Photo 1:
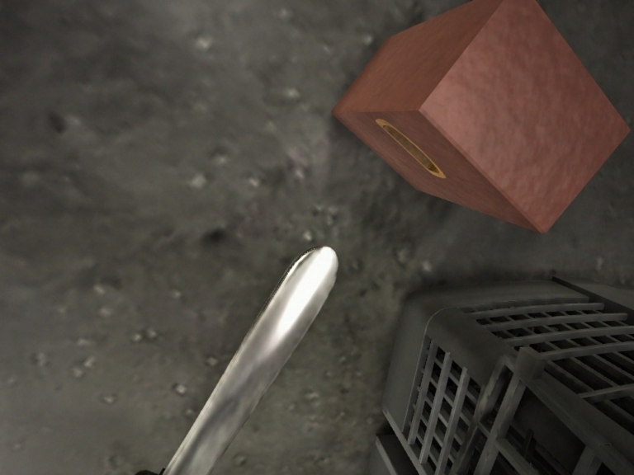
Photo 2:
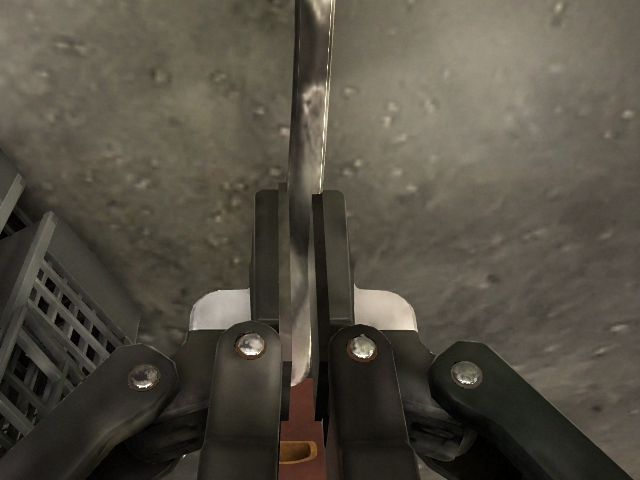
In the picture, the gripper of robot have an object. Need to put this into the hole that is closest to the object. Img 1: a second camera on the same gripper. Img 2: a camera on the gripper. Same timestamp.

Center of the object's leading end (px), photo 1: (330, 248)
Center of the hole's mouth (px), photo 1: (413, 149)
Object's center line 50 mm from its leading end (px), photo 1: (209, 436)
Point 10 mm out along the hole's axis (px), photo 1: (385, 184)
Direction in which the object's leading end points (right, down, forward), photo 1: [0.54, -0.83, 0.13]
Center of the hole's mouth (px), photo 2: (284, 452)
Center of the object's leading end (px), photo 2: (288, 383)
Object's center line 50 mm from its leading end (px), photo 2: (295, 278)
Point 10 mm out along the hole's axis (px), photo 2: (285, 431)
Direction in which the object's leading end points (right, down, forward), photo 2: [-0.06, 0.67, 0.74]
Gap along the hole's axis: 30 mm
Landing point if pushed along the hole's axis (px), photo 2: (285, 448)
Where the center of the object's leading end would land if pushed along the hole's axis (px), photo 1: (408, 148)
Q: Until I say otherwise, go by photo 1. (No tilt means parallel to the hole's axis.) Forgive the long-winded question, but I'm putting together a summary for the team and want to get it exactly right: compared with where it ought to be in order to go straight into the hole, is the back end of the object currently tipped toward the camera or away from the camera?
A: Toward
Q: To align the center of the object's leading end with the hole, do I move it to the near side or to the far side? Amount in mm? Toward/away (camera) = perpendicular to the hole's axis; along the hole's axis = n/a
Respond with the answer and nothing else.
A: Near side, 1 mm
